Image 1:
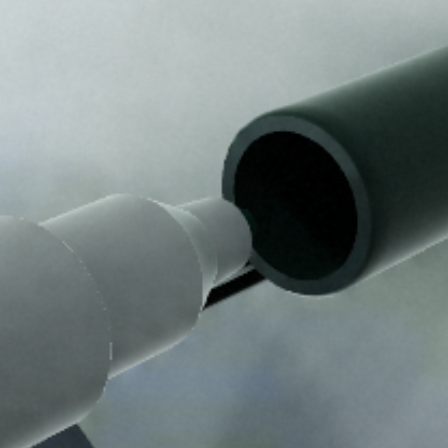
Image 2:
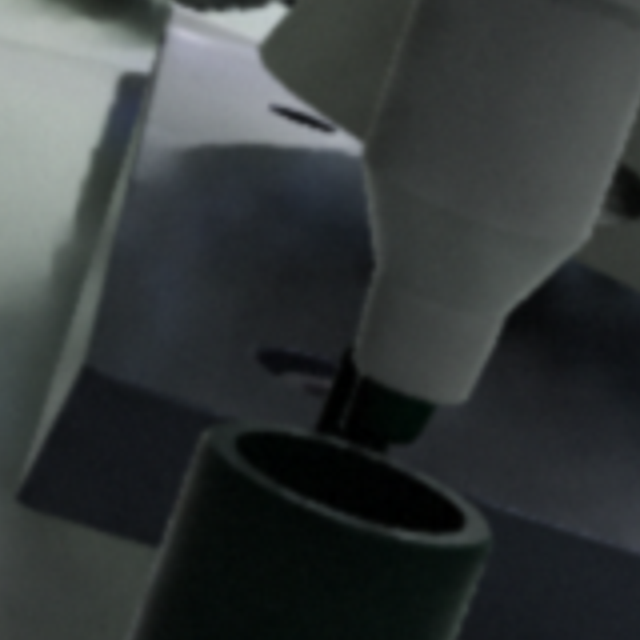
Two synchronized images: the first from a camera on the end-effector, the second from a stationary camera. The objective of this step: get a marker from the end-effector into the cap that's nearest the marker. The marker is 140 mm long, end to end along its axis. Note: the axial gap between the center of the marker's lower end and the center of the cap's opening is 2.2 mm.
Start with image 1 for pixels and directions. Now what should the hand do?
Swing the marker's rear end 5 degrees away from the camera, pivoting on its leading end. Shift the marker 4.1 mm toward the camera. Then push it straight in.
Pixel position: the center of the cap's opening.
(294, 206)
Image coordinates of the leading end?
(247, 223)
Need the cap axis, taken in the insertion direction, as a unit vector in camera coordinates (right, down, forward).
[0.68, -0.27, 0.68]
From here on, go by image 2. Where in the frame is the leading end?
(387, 440)
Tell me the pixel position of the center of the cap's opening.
(351, 483)
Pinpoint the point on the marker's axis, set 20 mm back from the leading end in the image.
(501, 127)
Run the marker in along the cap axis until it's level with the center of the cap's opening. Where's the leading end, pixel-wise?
(374, 474)
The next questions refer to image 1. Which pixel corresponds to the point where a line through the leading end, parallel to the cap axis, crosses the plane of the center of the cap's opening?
(262, 216)
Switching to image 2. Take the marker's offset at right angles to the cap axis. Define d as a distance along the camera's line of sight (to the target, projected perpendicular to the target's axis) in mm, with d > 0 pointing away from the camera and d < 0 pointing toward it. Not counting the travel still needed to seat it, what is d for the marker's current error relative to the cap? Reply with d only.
4.0
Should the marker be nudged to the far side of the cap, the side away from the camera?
No
